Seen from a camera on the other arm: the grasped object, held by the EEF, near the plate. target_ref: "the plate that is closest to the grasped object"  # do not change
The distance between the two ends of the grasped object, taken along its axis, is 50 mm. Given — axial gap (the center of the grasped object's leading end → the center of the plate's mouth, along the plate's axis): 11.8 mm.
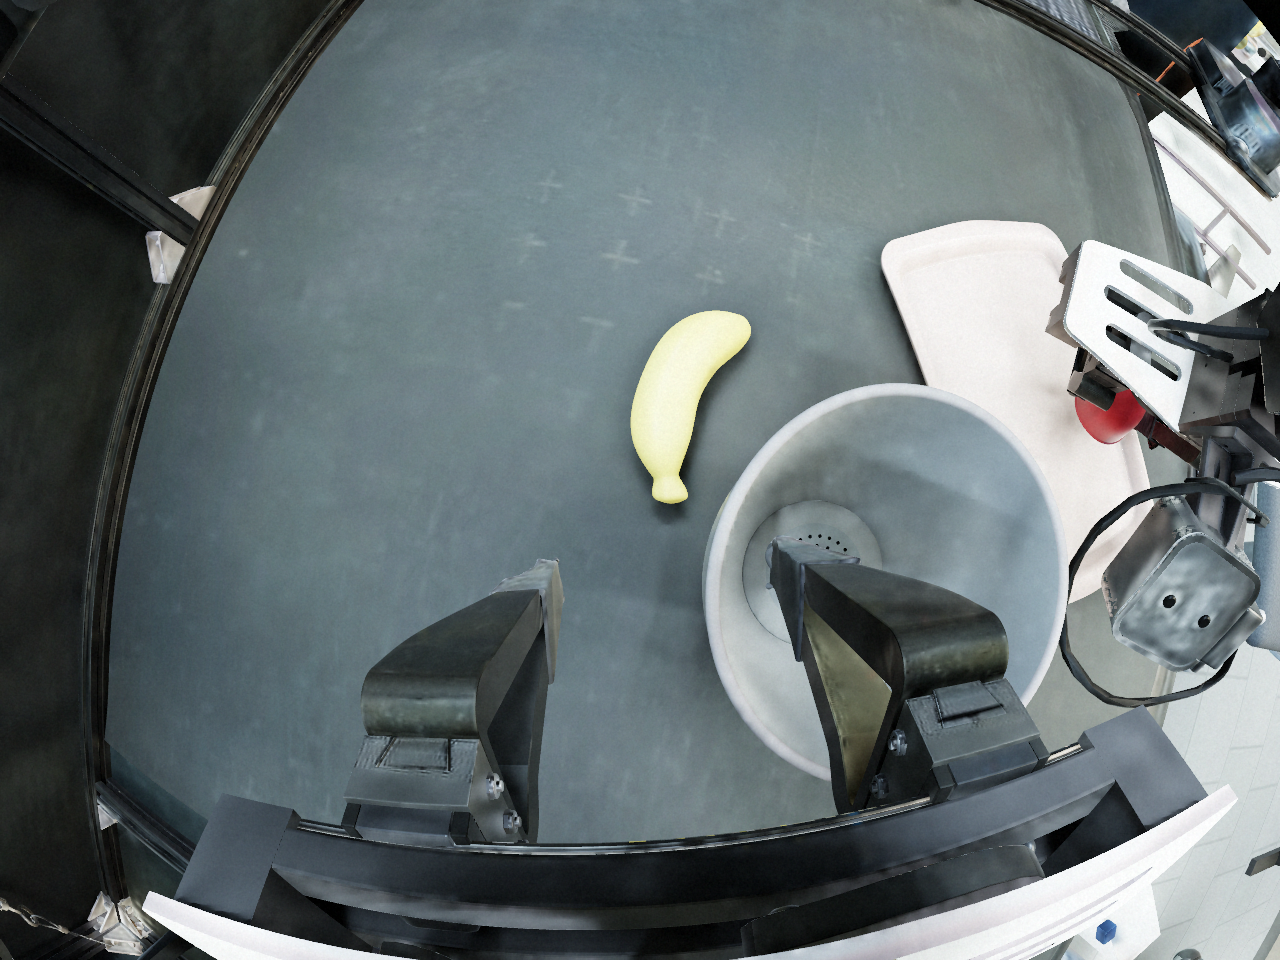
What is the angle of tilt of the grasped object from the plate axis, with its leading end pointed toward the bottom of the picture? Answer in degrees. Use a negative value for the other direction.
+9.9

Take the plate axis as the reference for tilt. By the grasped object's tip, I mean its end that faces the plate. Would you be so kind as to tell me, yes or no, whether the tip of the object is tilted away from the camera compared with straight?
Yes

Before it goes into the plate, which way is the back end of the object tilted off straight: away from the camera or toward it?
The back end is tilted 10.6° toward the camera.

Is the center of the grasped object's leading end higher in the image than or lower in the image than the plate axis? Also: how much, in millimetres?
16.7 mm lower

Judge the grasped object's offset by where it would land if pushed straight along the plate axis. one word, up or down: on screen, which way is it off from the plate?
down

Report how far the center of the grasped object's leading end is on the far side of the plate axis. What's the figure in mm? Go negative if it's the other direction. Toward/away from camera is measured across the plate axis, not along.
+30.9

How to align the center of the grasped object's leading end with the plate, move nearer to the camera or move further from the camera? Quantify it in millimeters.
30.9 mm nearer

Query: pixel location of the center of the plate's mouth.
[1046, 397]

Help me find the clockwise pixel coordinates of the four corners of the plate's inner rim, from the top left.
[884, 251], [1054, 229], [1157, 529], [1003, 615]

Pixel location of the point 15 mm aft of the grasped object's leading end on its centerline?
[1113, 399]

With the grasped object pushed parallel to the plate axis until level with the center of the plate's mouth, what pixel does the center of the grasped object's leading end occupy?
[1088, 413]

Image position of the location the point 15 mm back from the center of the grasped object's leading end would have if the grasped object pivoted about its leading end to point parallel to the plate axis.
[1118, 402]
